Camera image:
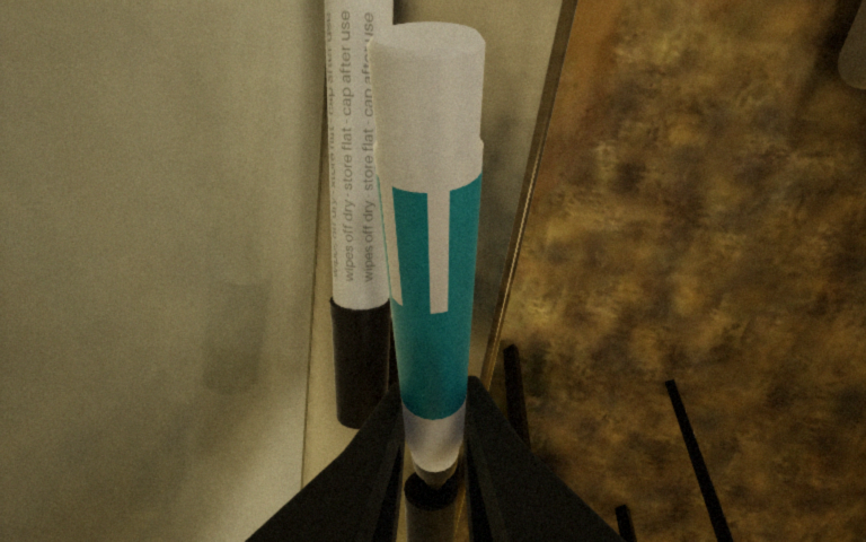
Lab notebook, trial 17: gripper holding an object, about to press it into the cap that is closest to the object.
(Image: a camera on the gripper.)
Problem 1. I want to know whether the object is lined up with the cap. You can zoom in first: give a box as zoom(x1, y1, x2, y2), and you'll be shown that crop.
zoom(380, 380, 530, 530)
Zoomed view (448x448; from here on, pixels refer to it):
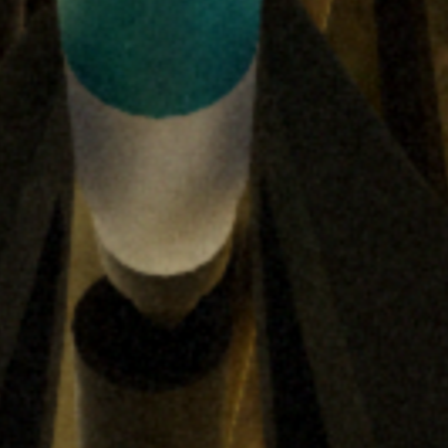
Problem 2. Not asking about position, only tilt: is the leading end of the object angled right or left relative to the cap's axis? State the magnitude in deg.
1° right
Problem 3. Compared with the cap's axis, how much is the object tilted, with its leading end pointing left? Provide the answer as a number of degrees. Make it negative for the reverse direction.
-1
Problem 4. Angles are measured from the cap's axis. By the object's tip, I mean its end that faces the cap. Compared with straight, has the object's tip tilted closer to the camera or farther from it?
Farther from the camera.
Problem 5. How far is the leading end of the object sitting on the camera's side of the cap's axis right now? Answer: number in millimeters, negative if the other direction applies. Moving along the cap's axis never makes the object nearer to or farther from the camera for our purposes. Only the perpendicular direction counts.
0.5
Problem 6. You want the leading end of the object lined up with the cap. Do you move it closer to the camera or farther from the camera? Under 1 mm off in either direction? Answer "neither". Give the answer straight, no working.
neither
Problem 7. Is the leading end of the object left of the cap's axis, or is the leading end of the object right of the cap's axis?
right
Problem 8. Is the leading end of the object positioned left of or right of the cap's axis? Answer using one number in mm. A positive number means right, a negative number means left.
1.5
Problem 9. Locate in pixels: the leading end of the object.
[166, 318]
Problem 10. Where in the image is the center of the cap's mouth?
[152, 323]
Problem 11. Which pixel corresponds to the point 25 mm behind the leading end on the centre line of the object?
[163, 211]
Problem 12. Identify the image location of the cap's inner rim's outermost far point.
[153, 273]
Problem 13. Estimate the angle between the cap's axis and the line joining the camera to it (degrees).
45
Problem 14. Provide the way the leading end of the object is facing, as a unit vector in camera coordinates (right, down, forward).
[0.01, 0.74, 0.67]
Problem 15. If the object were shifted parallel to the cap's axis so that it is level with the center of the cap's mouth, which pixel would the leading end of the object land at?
[166, 327]
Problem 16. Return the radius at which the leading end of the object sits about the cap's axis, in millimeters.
1.6
